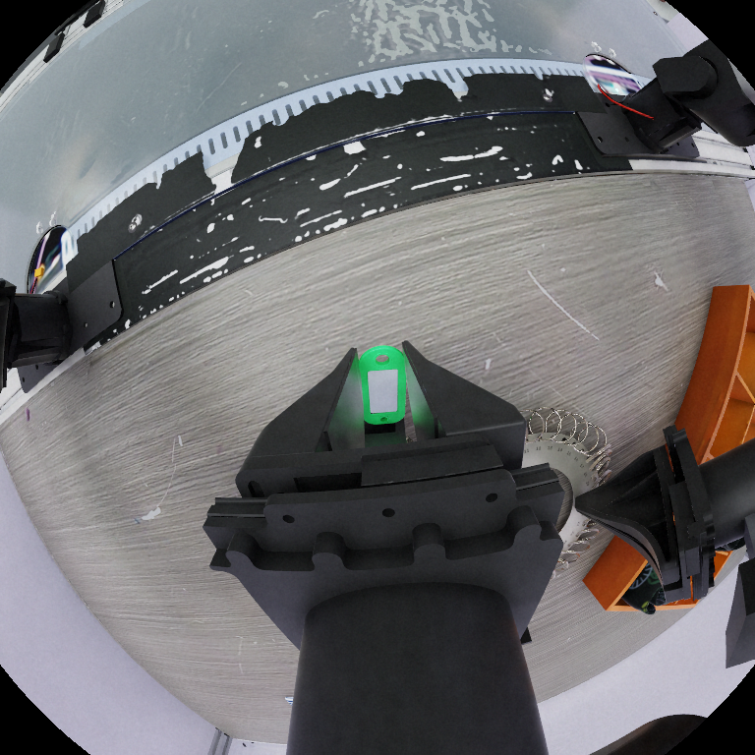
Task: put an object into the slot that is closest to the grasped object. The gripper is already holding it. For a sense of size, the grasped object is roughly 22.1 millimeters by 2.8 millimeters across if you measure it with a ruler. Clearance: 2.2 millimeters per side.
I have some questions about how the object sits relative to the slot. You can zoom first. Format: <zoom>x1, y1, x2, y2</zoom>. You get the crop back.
<zoom>300, 310, 450, 460</zoom>
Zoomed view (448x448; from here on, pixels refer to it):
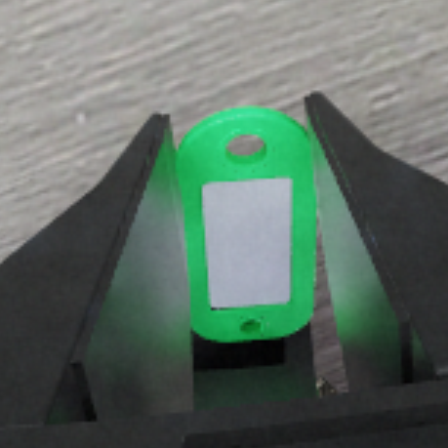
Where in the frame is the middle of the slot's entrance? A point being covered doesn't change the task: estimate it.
[214, 354]
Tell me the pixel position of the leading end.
[251, 336]
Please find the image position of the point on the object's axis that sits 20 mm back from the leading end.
[248, 256]
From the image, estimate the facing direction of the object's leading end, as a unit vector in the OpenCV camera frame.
[0.03, 0.75, 0.66]
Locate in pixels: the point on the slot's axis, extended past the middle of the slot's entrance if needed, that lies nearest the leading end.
[213, 336]
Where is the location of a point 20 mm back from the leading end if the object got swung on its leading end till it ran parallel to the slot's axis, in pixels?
[250, 259]
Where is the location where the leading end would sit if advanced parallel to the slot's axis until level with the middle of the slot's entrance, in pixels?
[251, 354]
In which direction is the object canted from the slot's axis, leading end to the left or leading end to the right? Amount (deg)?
1 degree right
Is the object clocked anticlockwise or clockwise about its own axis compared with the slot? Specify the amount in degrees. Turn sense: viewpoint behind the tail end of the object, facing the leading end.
3 degrees anticlockwise
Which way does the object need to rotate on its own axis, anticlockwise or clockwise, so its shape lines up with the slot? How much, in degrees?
3 degrees clockwise
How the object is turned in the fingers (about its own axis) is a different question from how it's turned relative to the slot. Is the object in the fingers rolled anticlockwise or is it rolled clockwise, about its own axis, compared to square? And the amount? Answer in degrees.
2 degrees anticlockwise
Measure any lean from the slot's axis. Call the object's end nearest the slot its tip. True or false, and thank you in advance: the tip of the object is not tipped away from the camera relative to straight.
True
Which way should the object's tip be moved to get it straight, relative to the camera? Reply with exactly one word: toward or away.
away
